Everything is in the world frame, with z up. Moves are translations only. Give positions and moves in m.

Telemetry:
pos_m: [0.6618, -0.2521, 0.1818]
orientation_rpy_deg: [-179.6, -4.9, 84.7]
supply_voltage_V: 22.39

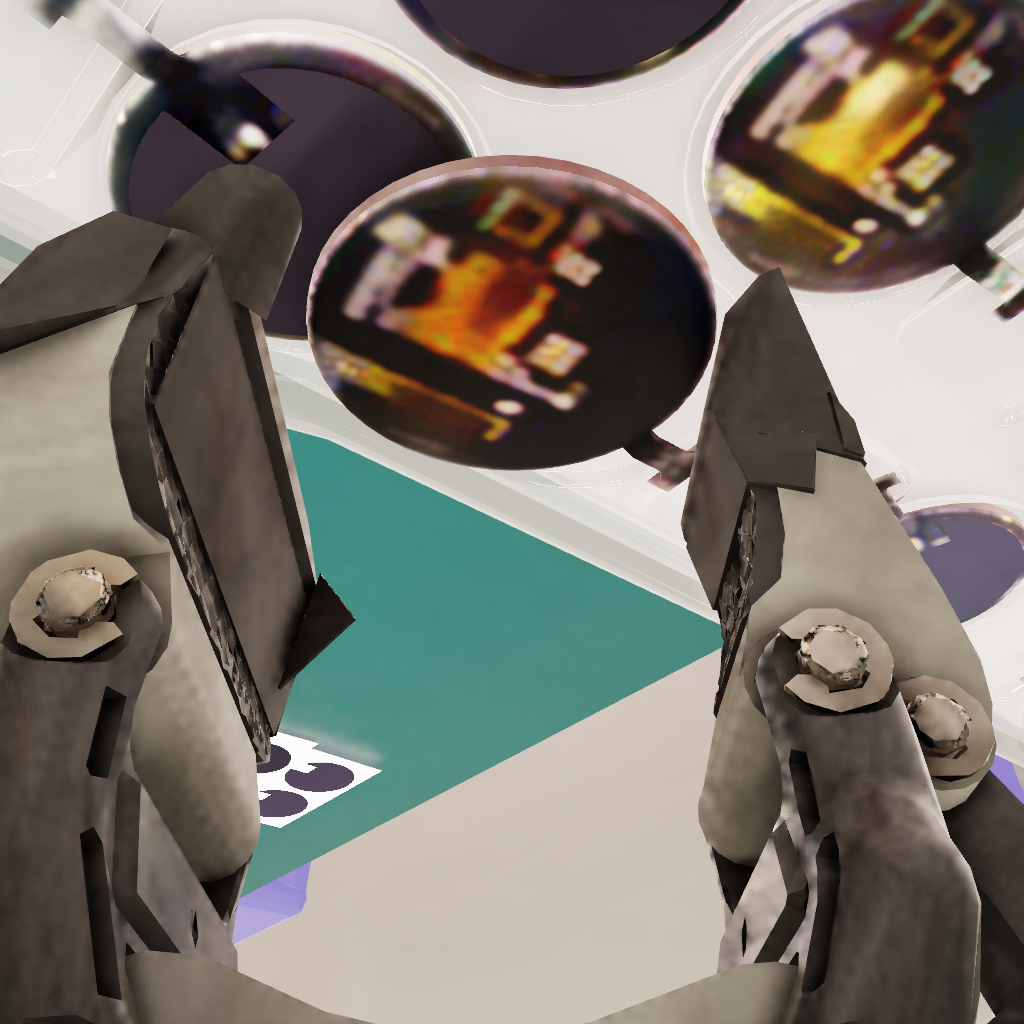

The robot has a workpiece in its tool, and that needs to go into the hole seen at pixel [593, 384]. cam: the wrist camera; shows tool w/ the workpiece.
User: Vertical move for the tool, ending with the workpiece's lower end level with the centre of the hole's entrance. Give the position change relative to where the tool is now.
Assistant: [0.0000, 0.0000, -0.0224]
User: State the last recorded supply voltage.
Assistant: 22.39 V
